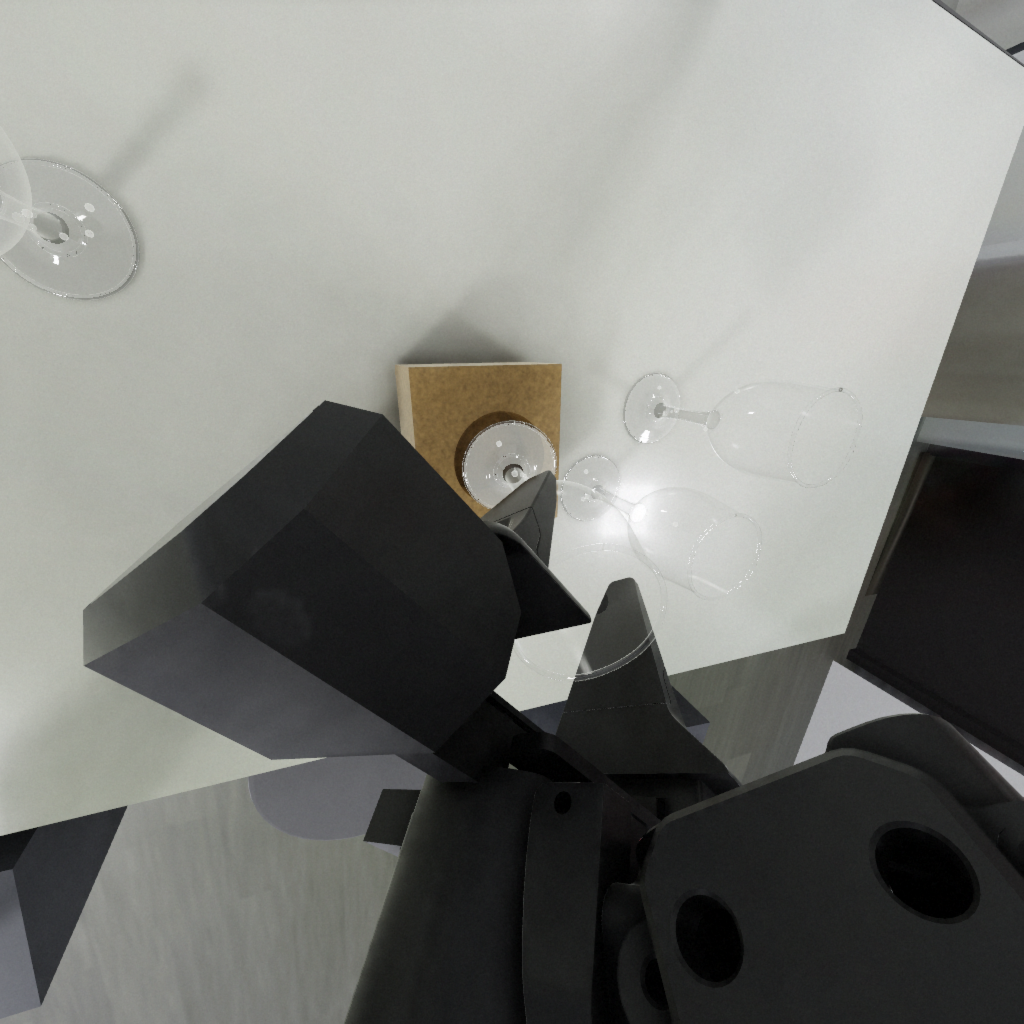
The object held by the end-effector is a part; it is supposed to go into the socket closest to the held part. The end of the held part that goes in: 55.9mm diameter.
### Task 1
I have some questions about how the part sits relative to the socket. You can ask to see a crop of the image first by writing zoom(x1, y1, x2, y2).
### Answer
zoom(300, 240, 740, 680)
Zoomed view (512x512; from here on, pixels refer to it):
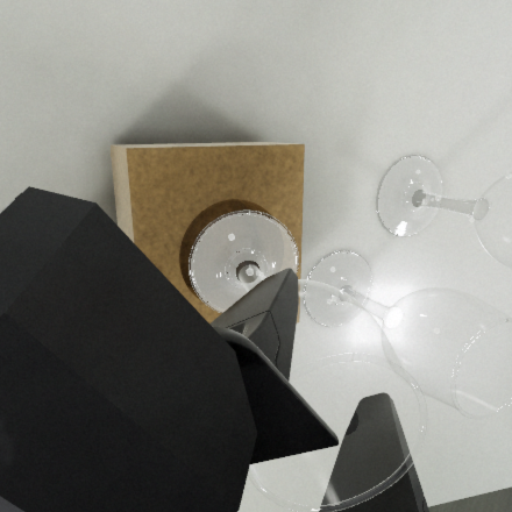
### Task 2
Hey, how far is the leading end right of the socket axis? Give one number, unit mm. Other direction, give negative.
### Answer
+2.1
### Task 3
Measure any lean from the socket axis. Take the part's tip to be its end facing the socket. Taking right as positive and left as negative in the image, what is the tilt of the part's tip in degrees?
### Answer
12°
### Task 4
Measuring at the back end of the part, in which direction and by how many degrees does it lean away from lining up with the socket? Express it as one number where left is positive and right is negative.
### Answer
+12°
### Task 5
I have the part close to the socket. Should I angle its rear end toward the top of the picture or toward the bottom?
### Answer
Top
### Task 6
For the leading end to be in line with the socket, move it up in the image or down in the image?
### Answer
up
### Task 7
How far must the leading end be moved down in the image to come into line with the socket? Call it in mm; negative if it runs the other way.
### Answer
-2.7
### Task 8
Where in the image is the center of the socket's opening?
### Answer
(233, 255)
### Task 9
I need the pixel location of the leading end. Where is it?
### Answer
(243, 264)
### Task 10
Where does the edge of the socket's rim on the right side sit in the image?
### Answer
(284, 251)
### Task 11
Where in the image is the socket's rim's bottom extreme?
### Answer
(234, 308)
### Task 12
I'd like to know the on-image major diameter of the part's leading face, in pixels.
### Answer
111
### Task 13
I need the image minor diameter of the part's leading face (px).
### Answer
104
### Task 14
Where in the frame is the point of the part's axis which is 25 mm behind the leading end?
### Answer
(253, 282)
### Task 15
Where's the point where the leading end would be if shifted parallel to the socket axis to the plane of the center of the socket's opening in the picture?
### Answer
(237, 260)
